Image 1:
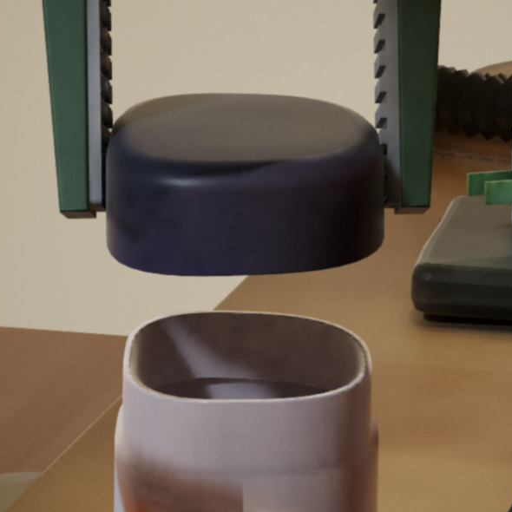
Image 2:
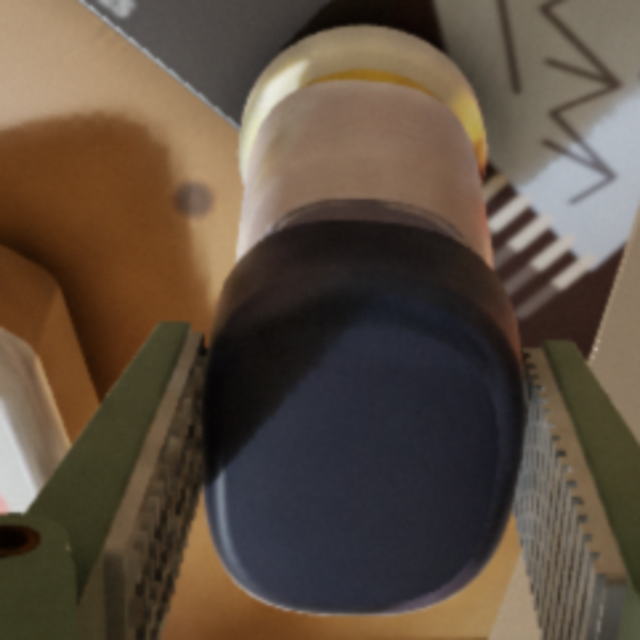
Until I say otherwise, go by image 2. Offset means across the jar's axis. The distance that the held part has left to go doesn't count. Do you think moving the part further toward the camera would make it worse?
Yes

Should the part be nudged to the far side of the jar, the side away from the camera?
Yes
